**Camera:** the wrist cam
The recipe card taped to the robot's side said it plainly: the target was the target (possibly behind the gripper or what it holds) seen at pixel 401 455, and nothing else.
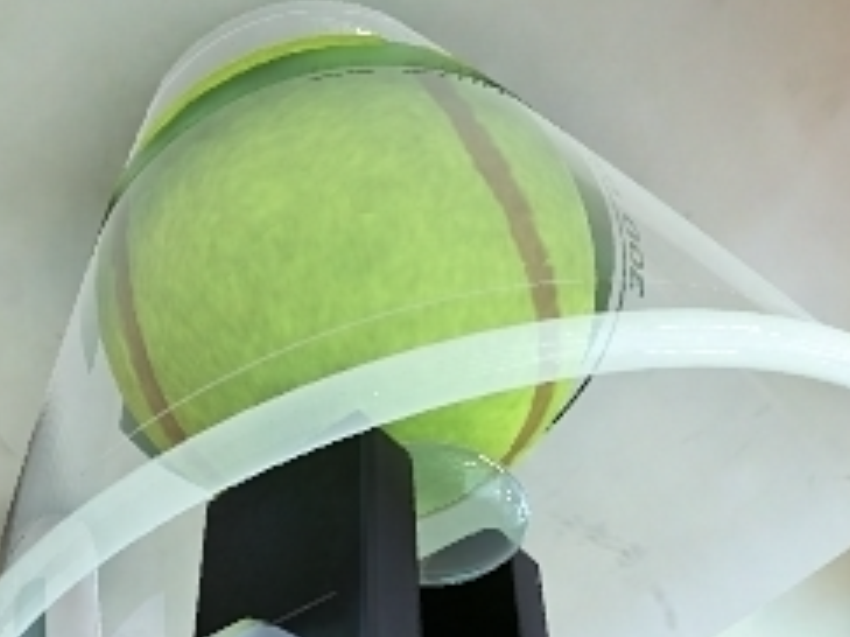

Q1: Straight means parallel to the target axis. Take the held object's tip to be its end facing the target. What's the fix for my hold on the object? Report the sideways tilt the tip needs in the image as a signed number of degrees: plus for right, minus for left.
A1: -17°
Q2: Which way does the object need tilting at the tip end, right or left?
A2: Left
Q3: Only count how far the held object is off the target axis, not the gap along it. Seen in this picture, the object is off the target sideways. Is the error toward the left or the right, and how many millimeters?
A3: Toward the right, 1.6 mm
